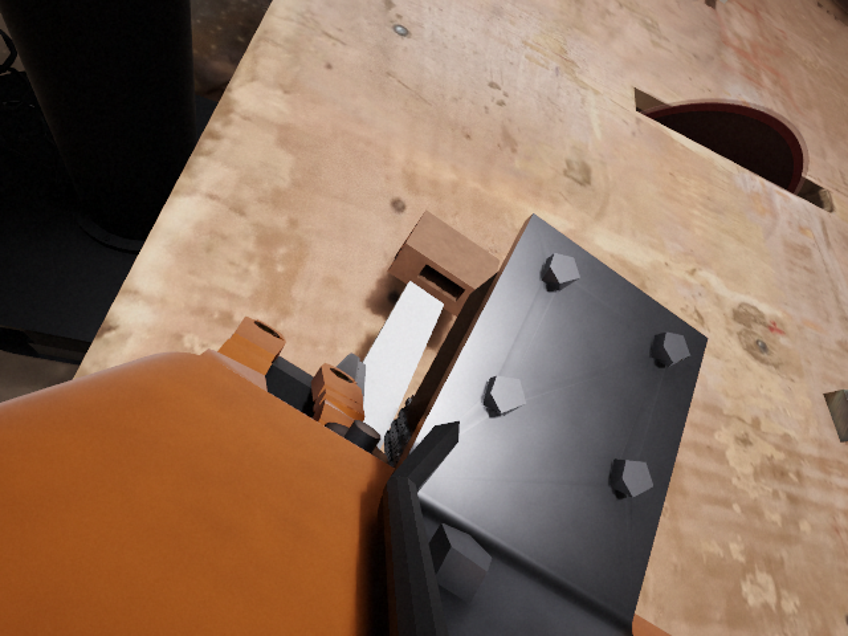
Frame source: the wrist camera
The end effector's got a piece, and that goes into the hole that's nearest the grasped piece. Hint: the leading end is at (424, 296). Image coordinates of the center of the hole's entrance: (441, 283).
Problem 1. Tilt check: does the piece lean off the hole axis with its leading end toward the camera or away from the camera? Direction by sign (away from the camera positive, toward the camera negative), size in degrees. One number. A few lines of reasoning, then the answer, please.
If it were straight, the piece would be seen about 35° from end-on
It's seen about 38° from end-on
Its back end leans 38 - 35 = 3° away from the camera, so its leading end points toward the camera
=> -3
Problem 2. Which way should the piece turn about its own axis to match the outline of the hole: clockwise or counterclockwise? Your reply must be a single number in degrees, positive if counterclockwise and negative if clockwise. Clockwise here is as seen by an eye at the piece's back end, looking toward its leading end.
1
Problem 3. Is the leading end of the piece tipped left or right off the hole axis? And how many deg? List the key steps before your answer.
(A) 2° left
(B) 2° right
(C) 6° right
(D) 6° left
Leading end at (424, 296)
50 mm back along its center line: (391, 360)
If it were straight, that would be at (396, 357)
The difference has a component of 3.7 px left
At about 2.34 px/mm, that's 3.7 / 2.34 = 1.6 mm
Its back end leans asin(1.6 / 50) = 2° that way, so its leading end points right
=> B
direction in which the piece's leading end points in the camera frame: [0.28, -0.59, 0.76]
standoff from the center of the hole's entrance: 15.5 mm
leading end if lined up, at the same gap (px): (434, 298)
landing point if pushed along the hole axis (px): (430, 281)
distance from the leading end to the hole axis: 5.6 mm
